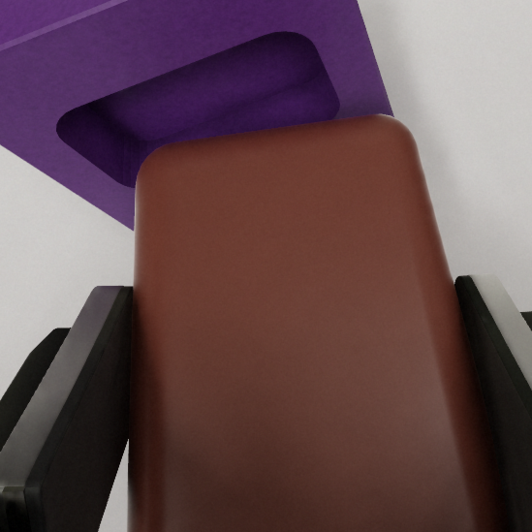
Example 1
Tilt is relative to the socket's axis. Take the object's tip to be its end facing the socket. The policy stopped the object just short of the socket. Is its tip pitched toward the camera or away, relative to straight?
Its tip is pitched toward the camera.
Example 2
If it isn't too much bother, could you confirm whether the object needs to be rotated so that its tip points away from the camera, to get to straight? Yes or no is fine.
Yes
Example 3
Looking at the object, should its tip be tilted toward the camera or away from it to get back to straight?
away
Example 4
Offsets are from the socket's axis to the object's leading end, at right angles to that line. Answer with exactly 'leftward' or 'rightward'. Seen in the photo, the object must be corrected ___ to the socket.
leftward
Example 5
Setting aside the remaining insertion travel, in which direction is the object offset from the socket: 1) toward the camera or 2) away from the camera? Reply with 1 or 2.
2
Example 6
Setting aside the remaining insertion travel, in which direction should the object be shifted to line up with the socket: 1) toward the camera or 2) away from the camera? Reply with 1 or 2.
1
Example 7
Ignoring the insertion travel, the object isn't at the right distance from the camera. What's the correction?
Bring it closer to the camera.
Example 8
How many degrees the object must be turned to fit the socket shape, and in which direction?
14° counterclockwise
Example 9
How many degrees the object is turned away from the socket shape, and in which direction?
14° clockwise
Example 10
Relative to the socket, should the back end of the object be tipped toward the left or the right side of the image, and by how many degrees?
Toward the right side, 4 degrees
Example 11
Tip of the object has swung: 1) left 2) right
2
